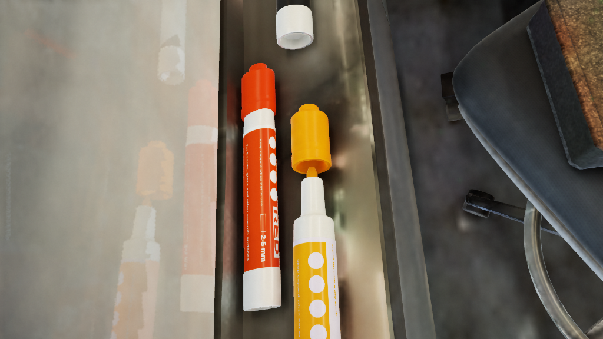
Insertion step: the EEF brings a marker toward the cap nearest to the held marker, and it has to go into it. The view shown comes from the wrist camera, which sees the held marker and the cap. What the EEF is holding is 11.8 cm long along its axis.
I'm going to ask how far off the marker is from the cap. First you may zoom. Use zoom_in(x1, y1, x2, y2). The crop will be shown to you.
zoom_in(260, 120, 360, 220)
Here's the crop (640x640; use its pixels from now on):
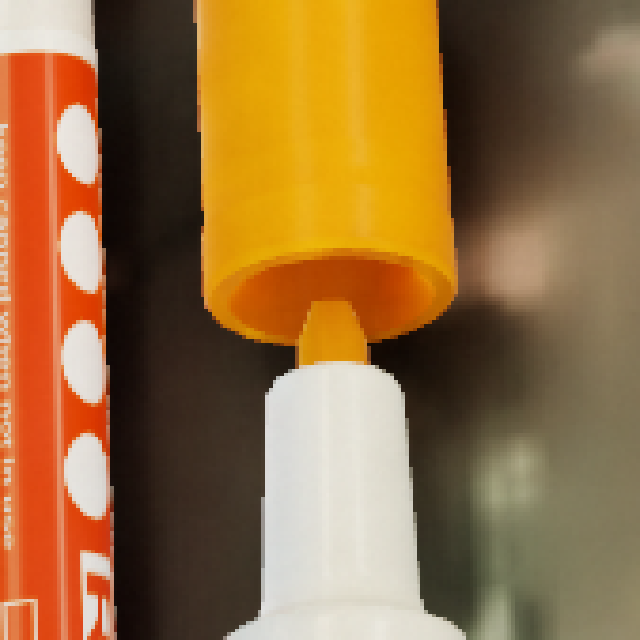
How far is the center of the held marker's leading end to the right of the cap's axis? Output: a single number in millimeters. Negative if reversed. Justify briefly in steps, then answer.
Leading end at [331, 304], cap at [331, 299]
Gap along the axis ≈ 1.8 mm
Pushed straight in, it lands at [330, 280]
Its miss has a component of 0.1 px to the left
Scale that way ≈ 14.3 px/mm
Offset = 0.1 / 14.3 = 0.0 mm
Final answer: 0.0
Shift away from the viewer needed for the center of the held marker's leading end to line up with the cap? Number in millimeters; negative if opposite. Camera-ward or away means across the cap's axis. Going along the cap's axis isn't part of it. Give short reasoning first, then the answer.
Leading end at [331, 304], cap at [331, 299]
Gap along the axis ≈ 1.8 mm
Pushed straight in, it lands at [330, 280]
Its miss has a component of 19.3 px toward the viewer
Scale that way ≈ 5.64 px/mm
Offset = 19.3 / 5.64 = 3.4 mm
Final answer: 3.4
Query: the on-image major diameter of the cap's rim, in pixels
196
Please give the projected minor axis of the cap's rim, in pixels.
78
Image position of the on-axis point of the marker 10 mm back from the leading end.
[336, 436]
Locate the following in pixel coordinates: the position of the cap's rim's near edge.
[329, 259]
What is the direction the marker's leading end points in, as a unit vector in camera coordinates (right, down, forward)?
[-0.02, -0.90, 0.44]
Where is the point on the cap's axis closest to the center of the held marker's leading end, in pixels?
[332, 323]
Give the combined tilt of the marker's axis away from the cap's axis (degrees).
3
